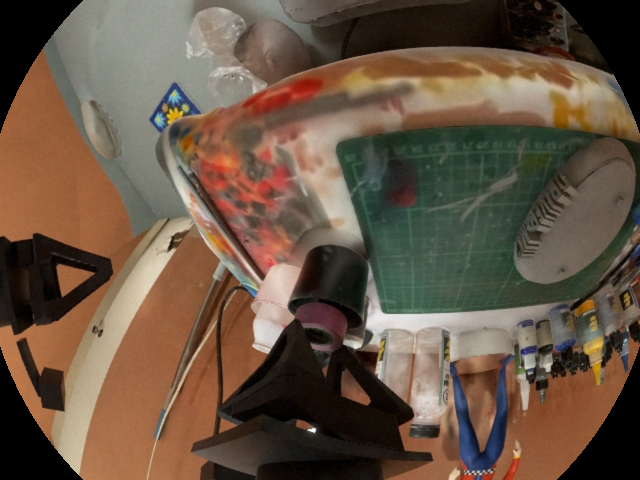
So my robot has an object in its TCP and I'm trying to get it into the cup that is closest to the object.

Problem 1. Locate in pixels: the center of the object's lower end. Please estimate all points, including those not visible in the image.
(321,318)
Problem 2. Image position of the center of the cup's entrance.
(324,315)
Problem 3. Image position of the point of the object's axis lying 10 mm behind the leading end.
(318,329)
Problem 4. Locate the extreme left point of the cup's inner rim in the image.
(288,306)
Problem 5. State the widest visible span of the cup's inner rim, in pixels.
75
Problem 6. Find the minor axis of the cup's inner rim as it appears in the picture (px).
28
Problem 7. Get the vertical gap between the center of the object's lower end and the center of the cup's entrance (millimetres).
6.1
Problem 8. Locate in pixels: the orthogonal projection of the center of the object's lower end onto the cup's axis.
(322,322)
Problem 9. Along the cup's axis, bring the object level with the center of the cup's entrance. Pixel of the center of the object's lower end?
(323,312)
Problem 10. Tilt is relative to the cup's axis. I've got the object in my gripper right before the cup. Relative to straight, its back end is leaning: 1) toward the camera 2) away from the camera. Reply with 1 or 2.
1
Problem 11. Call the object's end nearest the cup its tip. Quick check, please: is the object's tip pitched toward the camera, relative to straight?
No
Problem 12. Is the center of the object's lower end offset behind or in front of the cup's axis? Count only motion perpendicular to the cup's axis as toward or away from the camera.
in front
